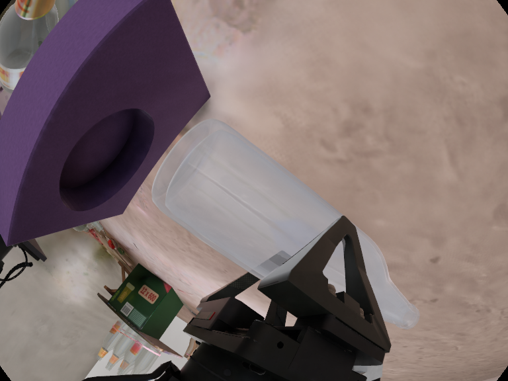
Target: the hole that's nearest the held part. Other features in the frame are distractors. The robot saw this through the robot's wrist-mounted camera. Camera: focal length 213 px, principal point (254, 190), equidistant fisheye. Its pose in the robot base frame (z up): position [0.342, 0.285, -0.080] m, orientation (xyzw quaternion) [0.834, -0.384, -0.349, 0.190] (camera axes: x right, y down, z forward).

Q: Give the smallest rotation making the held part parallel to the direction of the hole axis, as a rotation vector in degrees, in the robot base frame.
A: [-4, 0, 0]
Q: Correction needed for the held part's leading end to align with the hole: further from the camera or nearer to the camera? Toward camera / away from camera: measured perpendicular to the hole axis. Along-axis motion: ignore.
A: Nearer
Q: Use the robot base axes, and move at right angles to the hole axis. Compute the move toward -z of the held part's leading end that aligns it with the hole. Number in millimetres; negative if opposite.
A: -40.5
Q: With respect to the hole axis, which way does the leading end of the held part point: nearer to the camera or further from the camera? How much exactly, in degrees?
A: 1.9° nearer
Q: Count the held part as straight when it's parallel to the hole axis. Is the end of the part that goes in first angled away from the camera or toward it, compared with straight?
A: toward
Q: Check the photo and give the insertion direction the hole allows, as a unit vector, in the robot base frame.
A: [0.00, 1.00, 0.00]
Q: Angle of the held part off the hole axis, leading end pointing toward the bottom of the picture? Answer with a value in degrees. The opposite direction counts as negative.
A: +3.1
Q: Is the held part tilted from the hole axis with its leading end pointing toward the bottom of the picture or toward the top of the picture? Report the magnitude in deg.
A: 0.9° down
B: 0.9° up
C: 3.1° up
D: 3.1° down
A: D
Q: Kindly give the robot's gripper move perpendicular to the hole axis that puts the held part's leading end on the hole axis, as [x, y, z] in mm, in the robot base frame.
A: [3.7, 0.0, 40.5]
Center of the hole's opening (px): (110, 163)
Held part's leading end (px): (182, 158)
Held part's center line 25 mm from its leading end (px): (212, 181)
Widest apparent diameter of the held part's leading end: 99 px
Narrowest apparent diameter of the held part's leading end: 26 px
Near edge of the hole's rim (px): (76, 142)
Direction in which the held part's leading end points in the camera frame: [-0.80, -0.59, -0.09]
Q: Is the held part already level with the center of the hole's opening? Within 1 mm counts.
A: No
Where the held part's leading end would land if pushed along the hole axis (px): (157, 136)
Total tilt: 3.6°
